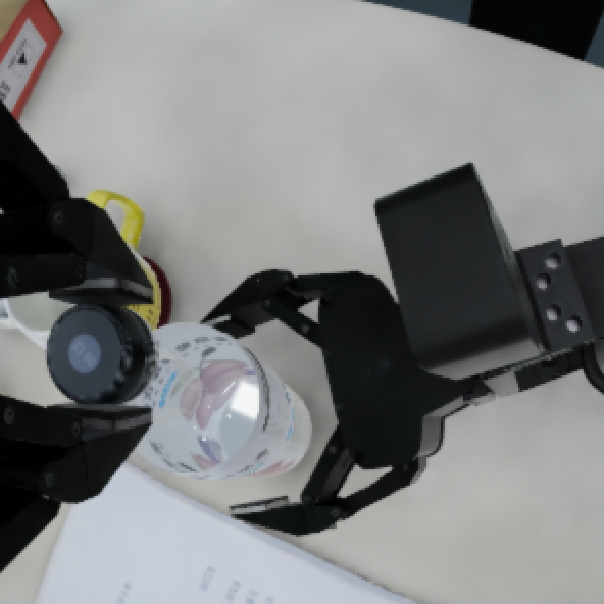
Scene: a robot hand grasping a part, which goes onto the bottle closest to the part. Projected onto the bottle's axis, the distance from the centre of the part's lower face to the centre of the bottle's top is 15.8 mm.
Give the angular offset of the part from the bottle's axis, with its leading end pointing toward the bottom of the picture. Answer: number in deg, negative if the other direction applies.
-10
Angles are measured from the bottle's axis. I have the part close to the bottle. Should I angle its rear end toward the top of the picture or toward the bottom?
Top
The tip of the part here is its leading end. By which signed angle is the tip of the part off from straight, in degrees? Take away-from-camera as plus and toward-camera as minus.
+5°
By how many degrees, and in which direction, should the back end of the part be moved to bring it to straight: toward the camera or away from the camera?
5°, away from the camera
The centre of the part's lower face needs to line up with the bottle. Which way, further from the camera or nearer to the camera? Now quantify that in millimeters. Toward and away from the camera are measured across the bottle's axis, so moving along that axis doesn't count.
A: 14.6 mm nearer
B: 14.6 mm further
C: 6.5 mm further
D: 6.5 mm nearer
D
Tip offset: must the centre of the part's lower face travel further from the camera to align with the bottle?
No
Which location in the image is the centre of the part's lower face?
(115, 355)
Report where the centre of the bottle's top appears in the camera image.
(146, 380)
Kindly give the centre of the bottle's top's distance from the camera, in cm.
19.3 cm
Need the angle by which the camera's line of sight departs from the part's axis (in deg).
28
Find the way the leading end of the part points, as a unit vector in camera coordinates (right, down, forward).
[0.02, 0.11, 0.99]
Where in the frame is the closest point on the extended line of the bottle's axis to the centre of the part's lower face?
(126, 372)
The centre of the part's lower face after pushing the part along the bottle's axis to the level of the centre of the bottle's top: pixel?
(136, 365)
